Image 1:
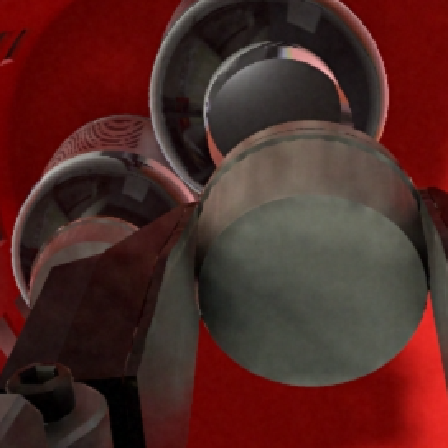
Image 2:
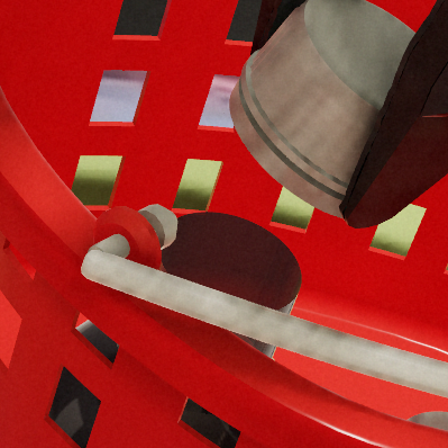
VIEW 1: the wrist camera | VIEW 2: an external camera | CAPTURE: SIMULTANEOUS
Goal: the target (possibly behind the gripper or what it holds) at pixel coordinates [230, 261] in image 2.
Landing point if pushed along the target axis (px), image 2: [272, 246]
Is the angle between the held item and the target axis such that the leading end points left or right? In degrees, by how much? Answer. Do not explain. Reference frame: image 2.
Left, 16°
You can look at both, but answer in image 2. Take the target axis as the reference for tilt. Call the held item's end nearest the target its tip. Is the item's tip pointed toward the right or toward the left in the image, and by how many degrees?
Toward the left, 16°
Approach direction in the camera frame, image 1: [-0.05, -0.12, 0.99]
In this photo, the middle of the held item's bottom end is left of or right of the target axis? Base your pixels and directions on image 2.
Right
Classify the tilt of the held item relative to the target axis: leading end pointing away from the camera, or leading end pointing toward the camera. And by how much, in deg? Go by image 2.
Toward, 7°
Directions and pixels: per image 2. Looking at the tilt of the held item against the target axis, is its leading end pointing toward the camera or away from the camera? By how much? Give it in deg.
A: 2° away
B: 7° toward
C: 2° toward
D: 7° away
B
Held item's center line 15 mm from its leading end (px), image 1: [311, 277]
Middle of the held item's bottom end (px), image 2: [310, 150]
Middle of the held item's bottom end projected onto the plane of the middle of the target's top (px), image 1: [298, 184]
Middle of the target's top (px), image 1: [280, 130]
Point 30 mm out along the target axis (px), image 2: [290, 105]
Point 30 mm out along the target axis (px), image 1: [295, 171]
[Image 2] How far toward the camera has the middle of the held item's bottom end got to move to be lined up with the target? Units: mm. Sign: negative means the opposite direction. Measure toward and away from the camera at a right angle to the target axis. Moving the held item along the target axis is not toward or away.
7.0
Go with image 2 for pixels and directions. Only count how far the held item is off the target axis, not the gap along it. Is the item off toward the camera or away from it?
away
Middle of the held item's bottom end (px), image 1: [309, 214]
